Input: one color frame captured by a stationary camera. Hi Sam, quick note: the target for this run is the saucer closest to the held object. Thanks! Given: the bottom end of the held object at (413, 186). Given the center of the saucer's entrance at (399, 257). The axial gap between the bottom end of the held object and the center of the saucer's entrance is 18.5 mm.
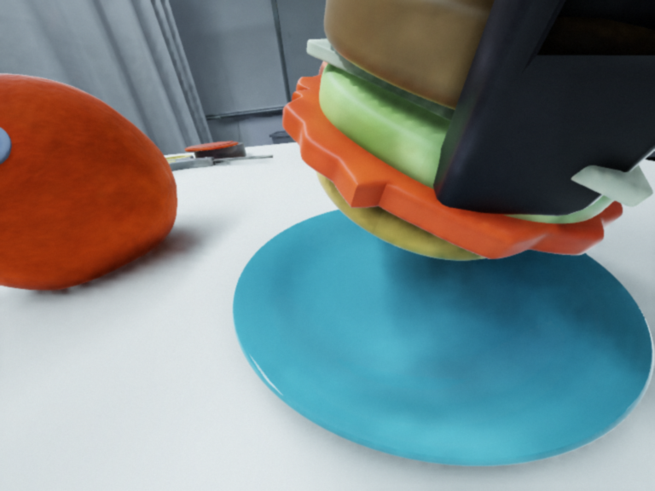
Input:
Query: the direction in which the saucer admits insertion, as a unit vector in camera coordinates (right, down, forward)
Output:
[0.10, 0.87, 0.48]

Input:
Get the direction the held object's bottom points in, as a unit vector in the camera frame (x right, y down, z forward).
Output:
[-0.16, 0.66, 0.74]

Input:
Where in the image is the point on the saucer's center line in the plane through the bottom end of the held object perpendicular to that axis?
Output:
(402, 199)

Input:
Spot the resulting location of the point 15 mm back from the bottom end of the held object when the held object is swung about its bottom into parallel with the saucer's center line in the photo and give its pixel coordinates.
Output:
(416, 132)

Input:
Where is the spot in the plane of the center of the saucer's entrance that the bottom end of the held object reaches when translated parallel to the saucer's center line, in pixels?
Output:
(409, 239)

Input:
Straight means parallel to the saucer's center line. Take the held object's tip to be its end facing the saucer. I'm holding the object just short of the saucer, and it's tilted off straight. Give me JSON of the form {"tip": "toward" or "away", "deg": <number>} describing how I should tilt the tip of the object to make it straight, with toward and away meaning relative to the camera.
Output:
{"tip": "toward", "deg": 15}

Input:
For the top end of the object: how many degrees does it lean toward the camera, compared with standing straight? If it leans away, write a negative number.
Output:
+15°

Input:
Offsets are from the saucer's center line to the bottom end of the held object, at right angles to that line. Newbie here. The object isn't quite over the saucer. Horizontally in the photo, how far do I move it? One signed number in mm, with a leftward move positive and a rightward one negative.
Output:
+2.7 mm

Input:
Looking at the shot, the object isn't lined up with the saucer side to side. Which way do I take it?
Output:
Left

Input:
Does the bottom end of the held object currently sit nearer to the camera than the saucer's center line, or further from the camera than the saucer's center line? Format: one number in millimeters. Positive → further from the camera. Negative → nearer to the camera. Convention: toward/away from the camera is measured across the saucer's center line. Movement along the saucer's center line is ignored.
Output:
11.9

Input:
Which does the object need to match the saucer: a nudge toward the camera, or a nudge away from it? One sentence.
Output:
It needs a nudge toward the camera.
